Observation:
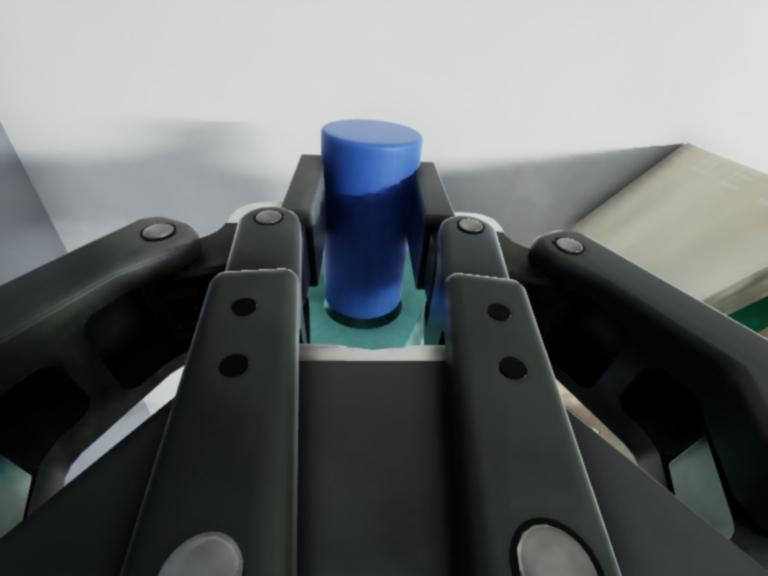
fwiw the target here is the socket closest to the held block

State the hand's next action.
It's lined up and straight, so slide it straight in.
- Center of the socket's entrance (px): (363, 302)
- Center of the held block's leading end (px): (362, 294)
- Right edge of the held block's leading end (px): (400, 296)
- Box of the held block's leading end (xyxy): [324, 272, 400, 320]
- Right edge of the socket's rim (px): (402, 304)
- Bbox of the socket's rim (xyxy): [324, 280, 401, 329]
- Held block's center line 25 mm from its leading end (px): (366, 237)
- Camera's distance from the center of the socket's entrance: 13.9 cm
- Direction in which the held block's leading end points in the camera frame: [-0.08, 0.79, 0.60]
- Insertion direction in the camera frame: [-0.06, 0.81, 0.58]
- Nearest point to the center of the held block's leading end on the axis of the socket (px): (363, 294)
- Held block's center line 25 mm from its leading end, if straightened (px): (364, 236)
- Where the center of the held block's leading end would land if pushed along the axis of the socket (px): (362, 302)
